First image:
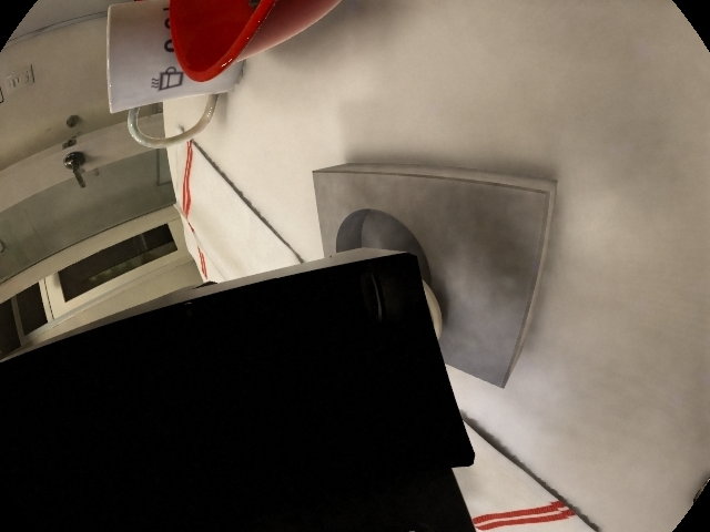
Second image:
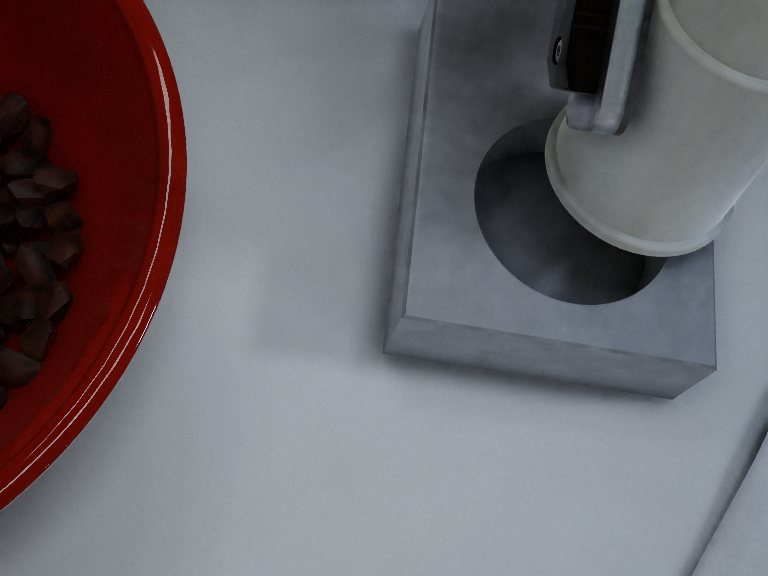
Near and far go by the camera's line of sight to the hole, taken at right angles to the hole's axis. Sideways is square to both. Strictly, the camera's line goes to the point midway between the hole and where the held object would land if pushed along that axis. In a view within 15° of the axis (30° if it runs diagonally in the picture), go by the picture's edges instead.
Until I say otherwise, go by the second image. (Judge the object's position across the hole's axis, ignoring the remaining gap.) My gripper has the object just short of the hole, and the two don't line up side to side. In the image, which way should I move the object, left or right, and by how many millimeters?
Left, 6 mm
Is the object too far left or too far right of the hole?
right
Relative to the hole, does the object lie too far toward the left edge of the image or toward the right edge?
It lies too far toward the right edge.
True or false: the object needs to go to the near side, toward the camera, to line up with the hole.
True
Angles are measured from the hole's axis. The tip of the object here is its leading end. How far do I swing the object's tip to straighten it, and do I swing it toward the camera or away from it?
5.9°, away from the camera
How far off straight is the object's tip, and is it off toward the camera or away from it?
5.9°, toward the camera
